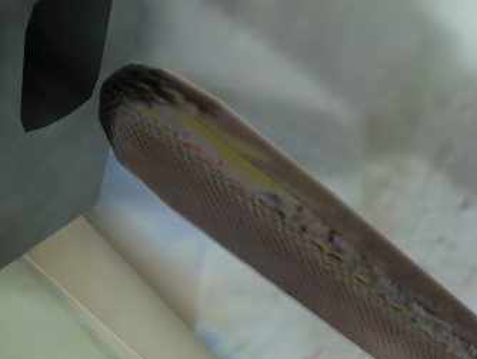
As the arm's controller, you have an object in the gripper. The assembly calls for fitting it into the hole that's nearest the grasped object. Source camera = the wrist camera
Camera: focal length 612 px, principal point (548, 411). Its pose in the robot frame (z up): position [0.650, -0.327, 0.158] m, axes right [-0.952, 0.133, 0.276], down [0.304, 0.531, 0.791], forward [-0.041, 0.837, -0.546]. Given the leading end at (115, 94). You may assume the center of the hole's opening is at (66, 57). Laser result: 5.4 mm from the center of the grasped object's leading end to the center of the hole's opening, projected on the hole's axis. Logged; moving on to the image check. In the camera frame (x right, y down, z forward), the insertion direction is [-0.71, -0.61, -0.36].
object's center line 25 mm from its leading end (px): (267, 217)
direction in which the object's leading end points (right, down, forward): [-0.71, -0.59, -0.37]
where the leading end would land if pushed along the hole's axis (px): (79, 65)
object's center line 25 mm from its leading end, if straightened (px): (265, 218)
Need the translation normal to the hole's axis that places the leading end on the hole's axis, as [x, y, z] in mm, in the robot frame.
[-0.4, -2.3, 3.0]
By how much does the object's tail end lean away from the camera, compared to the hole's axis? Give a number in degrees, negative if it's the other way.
0
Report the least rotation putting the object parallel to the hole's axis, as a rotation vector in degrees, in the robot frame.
[0, 1, 0]
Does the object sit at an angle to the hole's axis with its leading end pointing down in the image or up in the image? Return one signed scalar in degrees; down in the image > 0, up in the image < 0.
1
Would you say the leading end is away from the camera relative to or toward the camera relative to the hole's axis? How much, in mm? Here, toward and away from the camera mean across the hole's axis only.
3.8 mm away
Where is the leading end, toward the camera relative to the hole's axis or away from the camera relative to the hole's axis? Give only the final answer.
away
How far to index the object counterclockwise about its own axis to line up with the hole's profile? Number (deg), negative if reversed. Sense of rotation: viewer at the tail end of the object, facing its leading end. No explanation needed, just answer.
-8
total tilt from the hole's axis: 1°
